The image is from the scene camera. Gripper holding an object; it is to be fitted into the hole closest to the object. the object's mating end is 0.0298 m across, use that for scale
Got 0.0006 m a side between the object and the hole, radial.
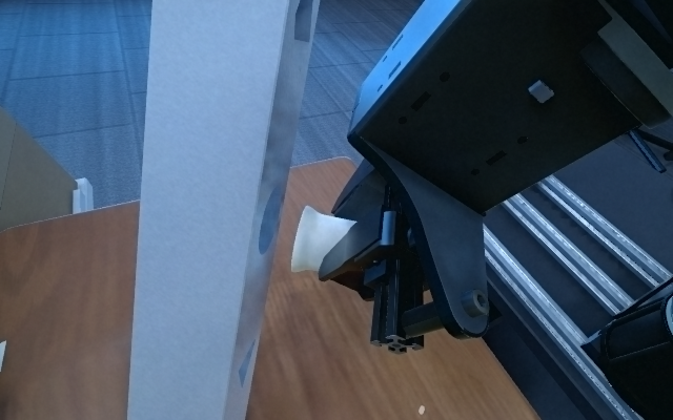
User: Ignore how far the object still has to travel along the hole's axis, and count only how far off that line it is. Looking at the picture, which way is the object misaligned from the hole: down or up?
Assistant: Down
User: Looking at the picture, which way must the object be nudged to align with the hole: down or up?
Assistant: Up
